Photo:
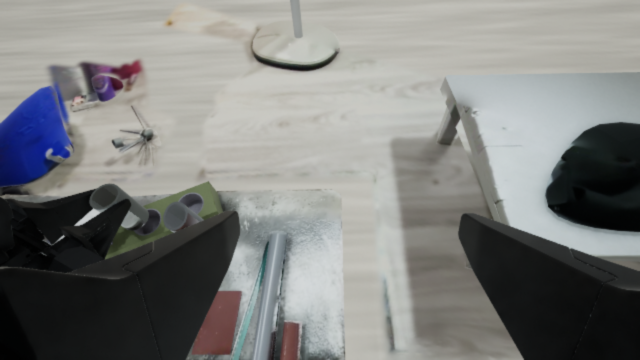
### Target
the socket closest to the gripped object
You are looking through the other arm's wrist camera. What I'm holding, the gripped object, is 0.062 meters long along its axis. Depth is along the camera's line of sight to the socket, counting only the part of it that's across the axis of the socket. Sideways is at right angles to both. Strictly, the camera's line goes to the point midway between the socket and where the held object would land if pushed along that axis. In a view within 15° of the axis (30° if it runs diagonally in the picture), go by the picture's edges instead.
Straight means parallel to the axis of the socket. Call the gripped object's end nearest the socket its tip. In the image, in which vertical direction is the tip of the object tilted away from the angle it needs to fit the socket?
Down

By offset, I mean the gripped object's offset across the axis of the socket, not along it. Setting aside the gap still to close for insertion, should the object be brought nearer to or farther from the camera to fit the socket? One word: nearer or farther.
nearer

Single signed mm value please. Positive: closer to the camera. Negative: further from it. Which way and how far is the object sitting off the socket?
-8.3
